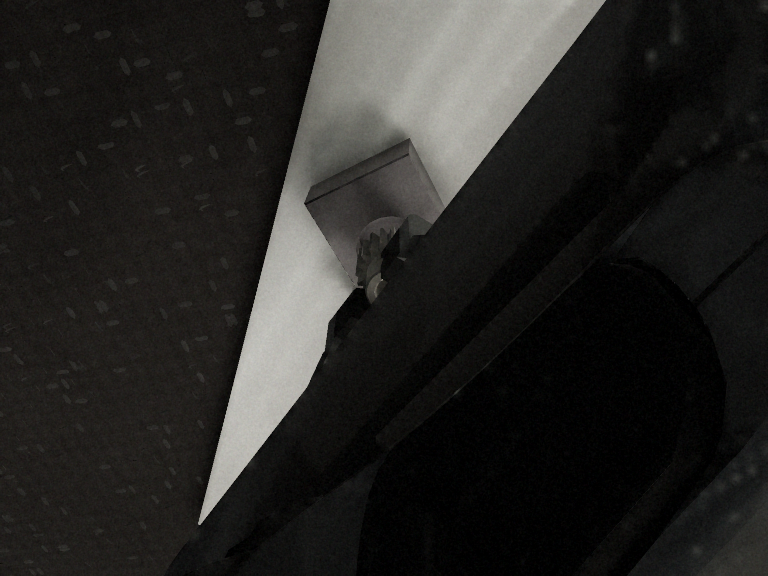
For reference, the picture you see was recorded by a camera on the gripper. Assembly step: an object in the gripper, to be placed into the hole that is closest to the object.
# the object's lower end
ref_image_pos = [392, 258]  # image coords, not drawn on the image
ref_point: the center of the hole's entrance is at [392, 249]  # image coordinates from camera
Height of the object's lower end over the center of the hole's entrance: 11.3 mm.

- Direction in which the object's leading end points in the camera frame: [0.02, -0.51, 0.86]
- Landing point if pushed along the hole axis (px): [394, 242]
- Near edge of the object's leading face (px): [395, 226]
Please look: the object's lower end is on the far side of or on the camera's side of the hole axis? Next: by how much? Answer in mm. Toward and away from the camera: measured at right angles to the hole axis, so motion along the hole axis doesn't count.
Camera's side, 2.6 mm
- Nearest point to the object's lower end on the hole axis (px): [390, 265]
